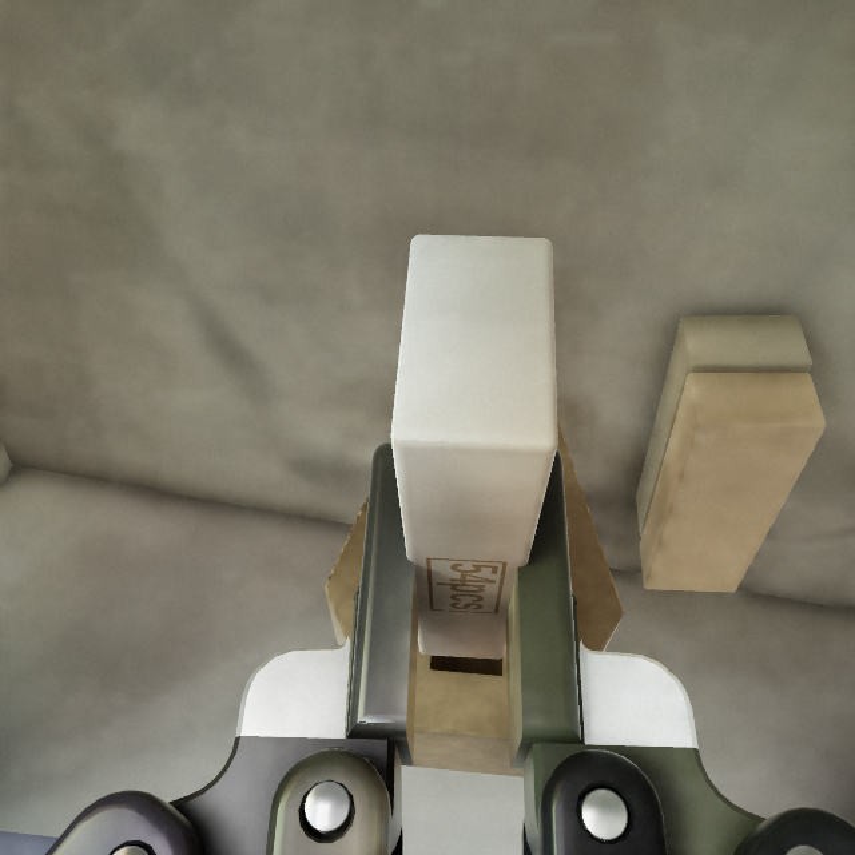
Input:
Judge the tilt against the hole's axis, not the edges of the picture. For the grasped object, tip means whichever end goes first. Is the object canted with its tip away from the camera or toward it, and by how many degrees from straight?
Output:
Tip away from the camera, 7.5°

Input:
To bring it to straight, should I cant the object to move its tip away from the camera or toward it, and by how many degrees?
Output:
Tip toward the camera, 7.5°

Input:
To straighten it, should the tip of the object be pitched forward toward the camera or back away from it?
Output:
The tip should be pitched forward toward the camera.

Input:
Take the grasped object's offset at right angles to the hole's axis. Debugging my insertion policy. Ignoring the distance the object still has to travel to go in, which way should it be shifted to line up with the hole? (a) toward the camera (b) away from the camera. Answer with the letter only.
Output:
b

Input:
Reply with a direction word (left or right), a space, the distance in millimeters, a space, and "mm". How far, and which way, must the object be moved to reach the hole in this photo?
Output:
right 2.1 mm

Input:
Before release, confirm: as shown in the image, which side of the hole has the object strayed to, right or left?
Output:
Left

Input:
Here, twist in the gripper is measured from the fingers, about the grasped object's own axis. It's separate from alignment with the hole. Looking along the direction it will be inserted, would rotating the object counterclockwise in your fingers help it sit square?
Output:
Yes

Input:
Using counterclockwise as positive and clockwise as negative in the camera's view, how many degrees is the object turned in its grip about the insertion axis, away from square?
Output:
-2.0°
